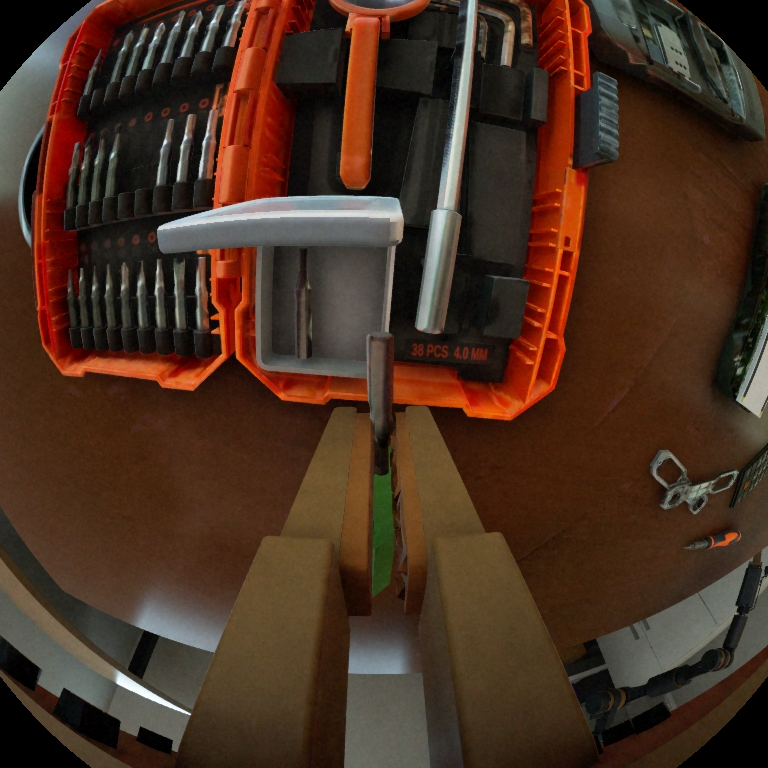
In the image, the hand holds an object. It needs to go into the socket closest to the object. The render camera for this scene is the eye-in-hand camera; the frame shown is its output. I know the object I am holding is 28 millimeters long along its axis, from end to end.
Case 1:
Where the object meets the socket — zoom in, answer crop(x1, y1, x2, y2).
crop(200, 310, 510, 620)
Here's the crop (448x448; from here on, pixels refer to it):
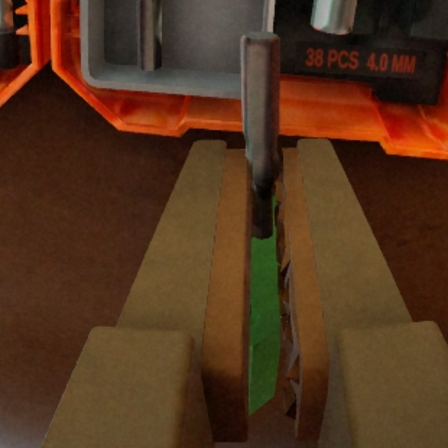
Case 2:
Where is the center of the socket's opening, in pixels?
(242, 314)
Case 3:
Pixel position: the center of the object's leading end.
(262, 234)
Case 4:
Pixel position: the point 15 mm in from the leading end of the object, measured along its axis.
(261, 138)
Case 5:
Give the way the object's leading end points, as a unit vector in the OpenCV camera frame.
[0.01, 0.92, 0.39]
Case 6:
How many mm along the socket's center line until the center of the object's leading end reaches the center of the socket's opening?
21.1 mm
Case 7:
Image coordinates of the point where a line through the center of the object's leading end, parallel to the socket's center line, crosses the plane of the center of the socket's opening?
(255, 331)
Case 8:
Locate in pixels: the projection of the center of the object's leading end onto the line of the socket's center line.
(246, 217)
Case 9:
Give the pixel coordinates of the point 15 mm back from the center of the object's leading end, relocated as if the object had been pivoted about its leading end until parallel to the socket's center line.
(269, 138)
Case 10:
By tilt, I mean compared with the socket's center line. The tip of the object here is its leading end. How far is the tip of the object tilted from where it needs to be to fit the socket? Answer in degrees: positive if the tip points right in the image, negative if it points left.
+3.8°
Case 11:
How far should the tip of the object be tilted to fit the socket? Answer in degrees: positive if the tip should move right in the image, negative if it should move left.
-3.8°
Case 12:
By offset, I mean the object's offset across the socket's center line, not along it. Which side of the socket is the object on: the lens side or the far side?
the lens side
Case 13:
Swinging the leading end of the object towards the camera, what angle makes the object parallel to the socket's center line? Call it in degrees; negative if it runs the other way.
-0.3
